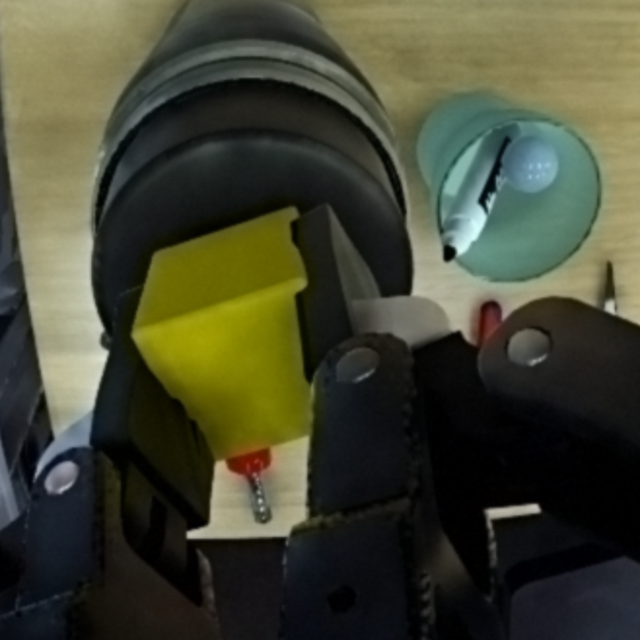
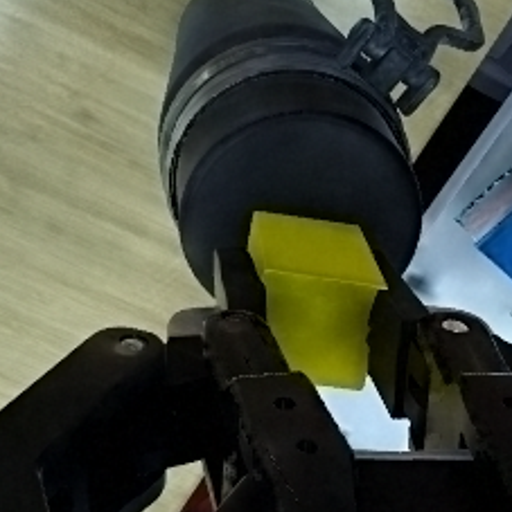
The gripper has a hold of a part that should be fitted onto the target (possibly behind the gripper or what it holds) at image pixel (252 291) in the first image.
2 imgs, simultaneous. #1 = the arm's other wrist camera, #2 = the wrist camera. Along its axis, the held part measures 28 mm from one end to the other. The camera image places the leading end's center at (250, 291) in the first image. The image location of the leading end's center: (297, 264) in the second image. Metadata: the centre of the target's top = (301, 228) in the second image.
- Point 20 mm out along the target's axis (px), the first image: (254, 347)
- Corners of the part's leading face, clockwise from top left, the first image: (152, 251), (293, 200), (344, 327), (212, 372)
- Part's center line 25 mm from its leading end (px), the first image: (252, 369)
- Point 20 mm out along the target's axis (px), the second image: (313, 267)
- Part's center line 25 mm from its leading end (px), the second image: (311, 323)
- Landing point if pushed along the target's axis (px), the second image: (292, 245)
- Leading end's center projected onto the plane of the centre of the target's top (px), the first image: (250, 266)

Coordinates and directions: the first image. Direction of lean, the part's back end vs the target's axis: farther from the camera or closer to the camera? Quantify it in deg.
0 degrees

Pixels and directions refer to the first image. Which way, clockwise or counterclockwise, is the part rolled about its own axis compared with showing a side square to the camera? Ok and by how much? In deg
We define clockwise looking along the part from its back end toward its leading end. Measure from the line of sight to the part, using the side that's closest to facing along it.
Counterclockwise, 20 degrees

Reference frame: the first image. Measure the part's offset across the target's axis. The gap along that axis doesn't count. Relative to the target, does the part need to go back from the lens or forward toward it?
Back from the lens, 5.3 mm.

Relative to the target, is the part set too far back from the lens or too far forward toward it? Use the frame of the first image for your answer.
Too far forward toward the lens, 5.3 mm.

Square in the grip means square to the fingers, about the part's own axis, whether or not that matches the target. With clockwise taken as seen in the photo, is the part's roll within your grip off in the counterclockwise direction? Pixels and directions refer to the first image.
No

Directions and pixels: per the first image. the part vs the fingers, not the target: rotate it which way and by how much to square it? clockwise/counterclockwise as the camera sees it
counterclockwise, 6°

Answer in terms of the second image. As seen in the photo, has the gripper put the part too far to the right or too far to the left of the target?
It has put it too far to the left.

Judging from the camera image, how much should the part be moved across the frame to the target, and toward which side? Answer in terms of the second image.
3.4 mm toward the right

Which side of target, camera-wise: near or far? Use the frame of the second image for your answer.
Far.

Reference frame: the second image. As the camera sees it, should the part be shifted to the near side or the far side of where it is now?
the near side
